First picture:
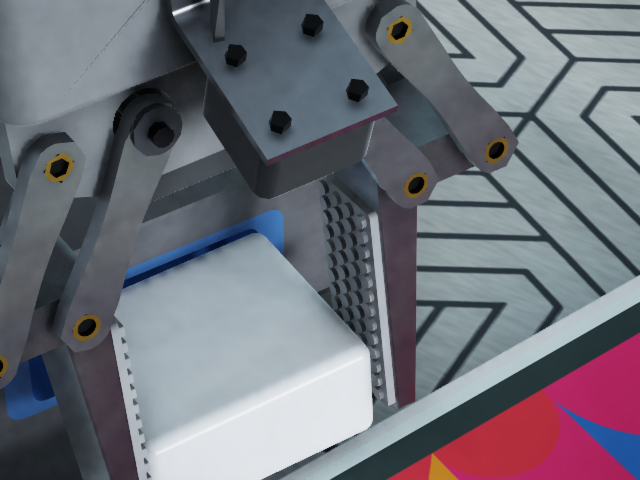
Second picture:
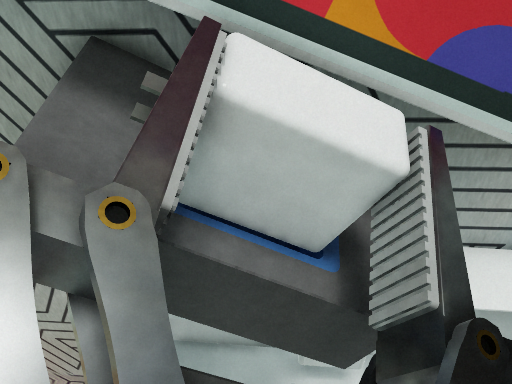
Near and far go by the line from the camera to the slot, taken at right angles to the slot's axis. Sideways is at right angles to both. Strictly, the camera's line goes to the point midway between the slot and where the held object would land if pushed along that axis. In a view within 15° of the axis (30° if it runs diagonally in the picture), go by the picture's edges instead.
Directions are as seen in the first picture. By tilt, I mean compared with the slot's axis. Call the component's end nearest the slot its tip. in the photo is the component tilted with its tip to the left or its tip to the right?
left

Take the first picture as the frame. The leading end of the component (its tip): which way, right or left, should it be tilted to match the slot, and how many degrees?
Right, 2.8°

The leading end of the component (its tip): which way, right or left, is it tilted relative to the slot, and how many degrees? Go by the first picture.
Left, 2.8°

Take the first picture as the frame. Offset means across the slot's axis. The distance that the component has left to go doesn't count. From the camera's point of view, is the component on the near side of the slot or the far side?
The near side.

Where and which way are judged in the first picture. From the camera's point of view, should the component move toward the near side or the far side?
Toward the far side.

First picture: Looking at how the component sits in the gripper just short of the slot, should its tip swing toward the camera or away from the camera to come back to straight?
Its tip should swing 4.9° toward the camera.

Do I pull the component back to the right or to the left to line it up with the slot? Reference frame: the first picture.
left
